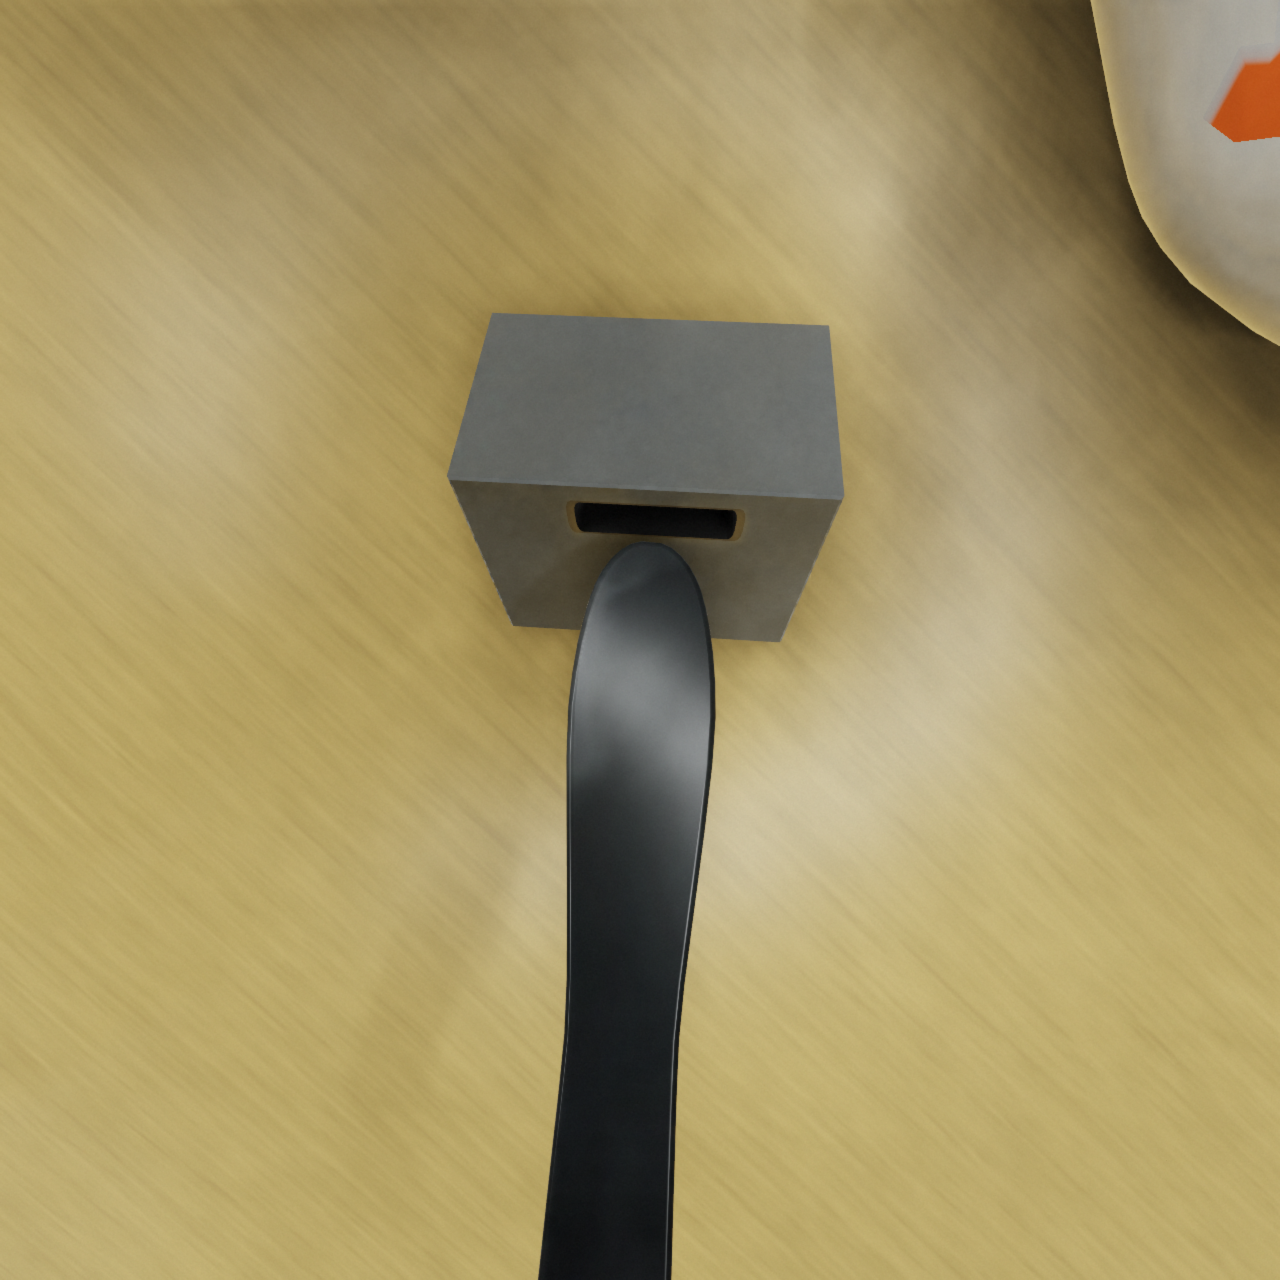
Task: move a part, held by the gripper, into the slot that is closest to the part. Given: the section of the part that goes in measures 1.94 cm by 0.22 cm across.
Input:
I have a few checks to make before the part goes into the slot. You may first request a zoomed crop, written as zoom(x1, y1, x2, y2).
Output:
zoom(160, 380, 840, 1060)
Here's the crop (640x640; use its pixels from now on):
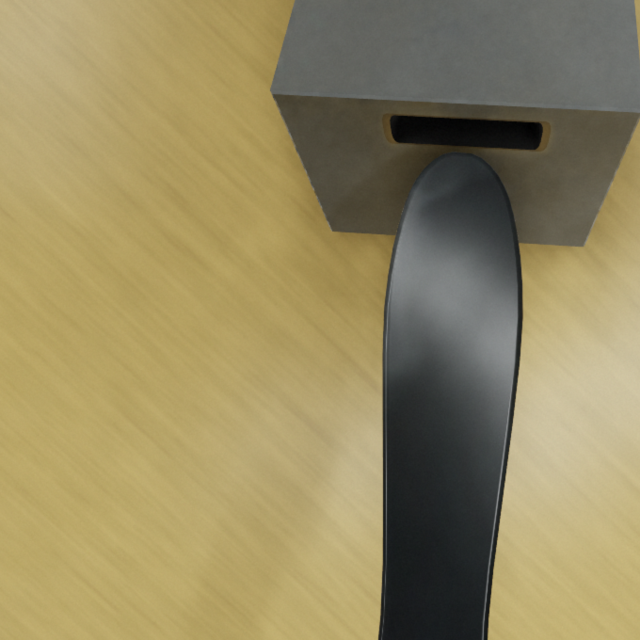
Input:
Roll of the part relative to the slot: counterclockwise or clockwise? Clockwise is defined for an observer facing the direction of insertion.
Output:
Clockwise
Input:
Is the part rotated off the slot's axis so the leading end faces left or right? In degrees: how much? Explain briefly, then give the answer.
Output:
Leading end at [462, 154]
50 mm back along its center line: [440, 499]
If it were straight, that would be at [433, 502]
The difference has a component of 7.4 px right
At about 8.0 px/mm, that's 7.4 / 8.0 = 0.9 mm
Its tail end leans asin(0.9 / 50) = 1° that way, so its leading end points left
So: Left, 1 degree
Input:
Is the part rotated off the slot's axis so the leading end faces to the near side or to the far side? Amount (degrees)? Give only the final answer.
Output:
Near side, 9 degrees
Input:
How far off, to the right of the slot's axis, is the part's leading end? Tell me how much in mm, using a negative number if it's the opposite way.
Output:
-0.3
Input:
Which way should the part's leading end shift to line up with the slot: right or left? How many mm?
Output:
Right, 0.3 mm
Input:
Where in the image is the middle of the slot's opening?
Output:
[465, 133]
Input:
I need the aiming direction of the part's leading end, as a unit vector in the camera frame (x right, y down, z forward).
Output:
[0.06, -0.95, 0.29]
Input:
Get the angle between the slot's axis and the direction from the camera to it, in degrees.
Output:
53 degrees
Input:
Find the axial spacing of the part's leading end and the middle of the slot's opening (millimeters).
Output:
4.5 mm
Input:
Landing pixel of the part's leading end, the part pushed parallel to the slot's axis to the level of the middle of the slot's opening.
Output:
[464, 131]
